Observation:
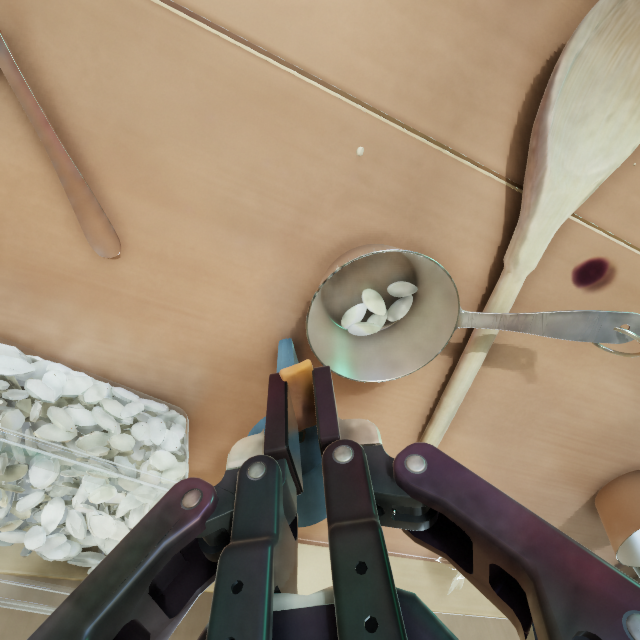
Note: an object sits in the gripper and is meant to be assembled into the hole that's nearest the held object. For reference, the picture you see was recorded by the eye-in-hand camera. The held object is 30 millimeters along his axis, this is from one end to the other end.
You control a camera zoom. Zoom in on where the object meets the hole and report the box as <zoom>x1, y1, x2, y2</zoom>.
<zoom>250, 330, 370, 450</zoom>
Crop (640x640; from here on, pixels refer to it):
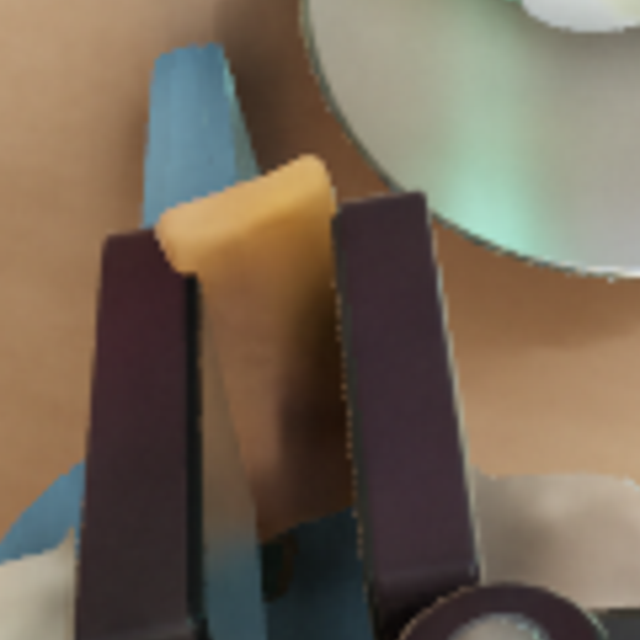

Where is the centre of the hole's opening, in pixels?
(200, 586)

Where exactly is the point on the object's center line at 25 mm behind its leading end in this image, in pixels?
(256, 246)

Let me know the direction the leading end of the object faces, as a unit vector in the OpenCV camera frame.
[0.13, 0.87, 0.48]

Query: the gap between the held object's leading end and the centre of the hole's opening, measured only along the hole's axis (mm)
4.4 mm

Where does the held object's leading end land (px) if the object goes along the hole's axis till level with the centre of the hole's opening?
(322, 553)

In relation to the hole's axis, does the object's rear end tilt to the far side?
yes

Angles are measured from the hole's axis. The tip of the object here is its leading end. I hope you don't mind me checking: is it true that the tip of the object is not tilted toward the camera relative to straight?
No

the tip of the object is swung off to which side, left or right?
left

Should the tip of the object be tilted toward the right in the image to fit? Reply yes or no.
yes
